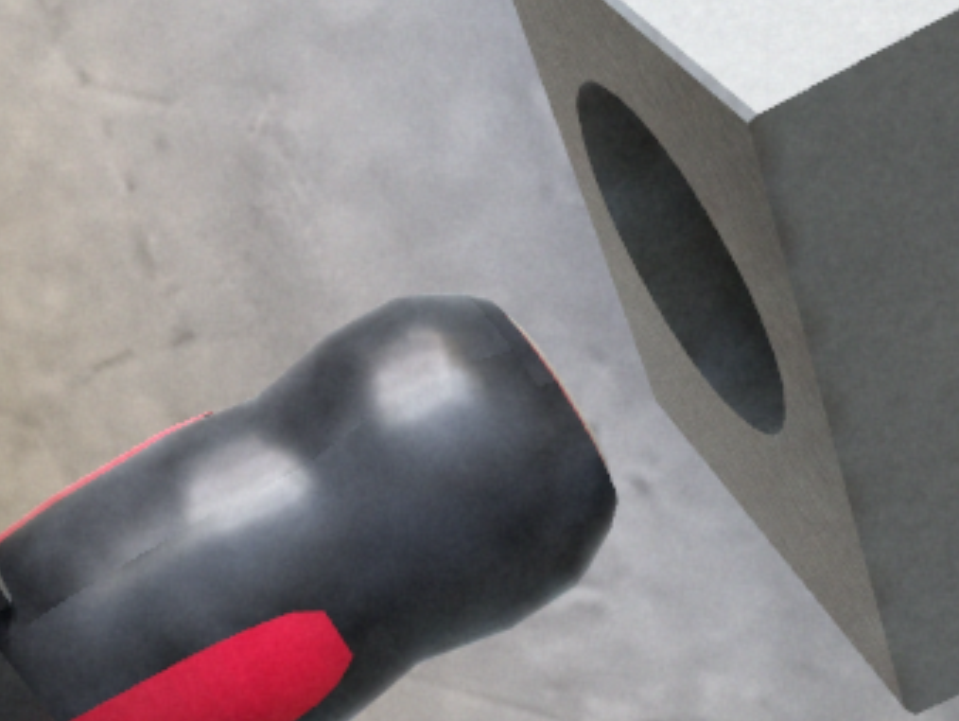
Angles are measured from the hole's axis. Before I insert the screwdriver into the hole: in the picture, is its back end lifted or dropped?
Dropped

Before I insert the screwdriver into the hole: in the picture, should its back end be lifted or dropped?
Lifted

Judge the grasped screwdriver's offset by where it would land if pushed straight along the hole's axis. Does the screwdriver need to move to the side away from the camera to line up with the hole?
No

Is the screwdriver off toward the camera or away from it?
away

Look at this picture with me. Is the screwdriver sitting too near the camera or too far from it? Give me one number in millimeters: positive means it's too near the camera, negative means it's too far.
-3.2 mm

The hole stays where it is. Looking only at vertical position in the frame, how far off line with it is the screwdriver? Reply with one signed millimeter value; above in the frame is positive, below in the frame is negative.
-5.8 mm

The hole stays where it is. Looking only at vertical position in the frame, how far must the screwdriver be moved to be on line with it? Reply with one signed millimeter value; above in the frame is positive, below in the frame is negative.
+5.8 mm

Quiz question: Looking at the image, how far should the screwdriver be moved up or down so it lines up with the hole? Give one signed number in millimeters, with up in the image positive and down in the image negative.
+5.8 mm
